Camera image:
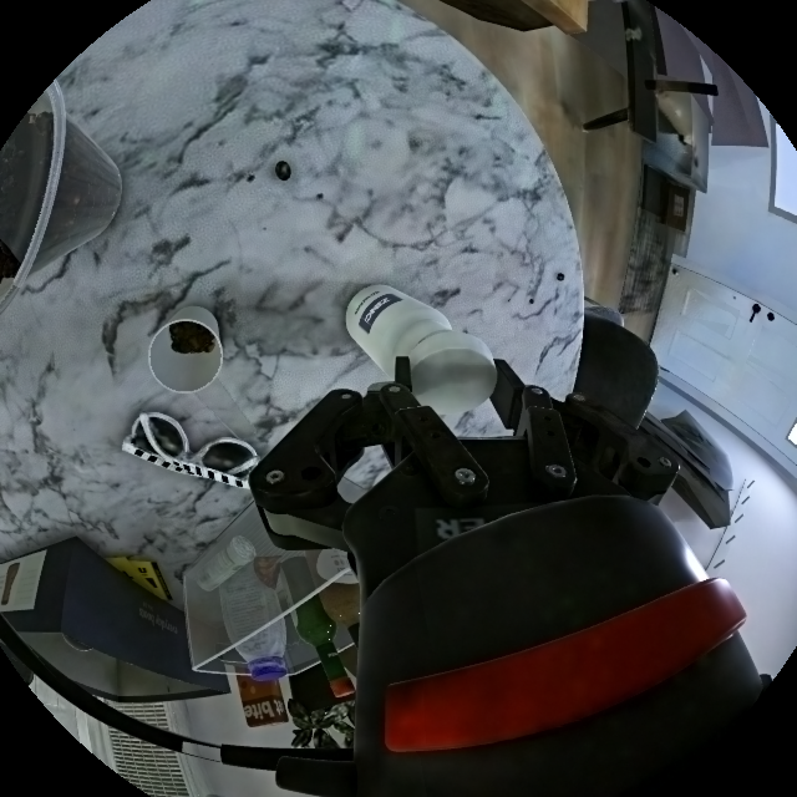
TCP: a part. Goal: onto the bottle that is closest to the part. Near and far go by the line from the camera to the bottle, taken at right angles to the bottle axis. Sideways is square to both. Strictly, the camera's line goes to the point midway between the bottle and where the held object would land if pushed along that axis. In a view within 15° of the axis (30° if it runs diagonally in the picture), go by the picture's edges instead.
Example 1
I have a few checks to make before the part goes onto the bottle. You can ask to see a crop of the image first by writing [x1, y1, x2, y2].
[370, 270, 530, 430]
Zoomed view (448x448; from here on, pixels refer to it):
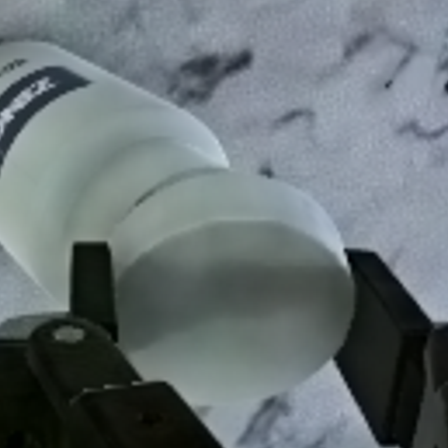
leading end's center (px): [222, 273]
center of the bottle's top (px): [190, 260]
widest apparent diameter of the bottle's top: 198 px
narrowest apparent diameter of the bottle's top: 147 px
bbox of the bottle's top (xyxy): [102, 166, 270, 347]
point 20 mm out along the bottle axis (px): [246, 305]
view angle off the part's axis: 42°
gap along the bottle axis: 13.5 mm
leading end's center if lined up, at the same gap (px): [227, 290]
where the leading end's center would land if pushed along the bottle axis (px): [185, 245]
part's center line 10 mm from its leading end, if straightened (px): [252, 297]

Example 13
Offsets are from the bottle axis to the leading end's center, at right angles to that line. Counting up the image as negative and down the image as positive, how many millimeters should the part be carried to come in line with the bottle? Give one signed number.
+1.9 mm

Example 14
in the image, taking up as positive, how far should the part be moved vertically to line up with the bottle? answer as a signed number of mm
-1.9 mm

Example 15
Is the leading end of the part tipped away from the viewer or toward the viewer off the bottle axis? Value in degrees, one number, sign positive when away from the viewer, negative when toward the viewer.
11

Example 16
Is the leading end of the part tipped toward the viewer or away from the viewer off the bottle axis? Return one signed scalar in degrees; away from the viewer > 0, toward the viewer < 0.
11

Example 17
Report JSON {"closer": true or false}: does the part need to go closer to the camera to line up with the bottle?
{"closer": false}

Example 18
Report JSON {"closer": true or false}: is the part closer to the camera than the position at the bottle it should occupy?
{"closer": true}

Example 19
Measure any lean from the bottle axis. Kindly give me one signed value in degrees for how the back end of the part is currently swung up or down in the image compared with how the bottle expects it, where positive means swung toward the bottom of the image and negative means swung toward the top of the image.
+27°

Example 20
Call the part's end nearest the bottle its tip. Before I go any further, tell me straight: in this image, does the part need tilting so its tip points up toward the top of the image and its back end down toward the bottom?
No
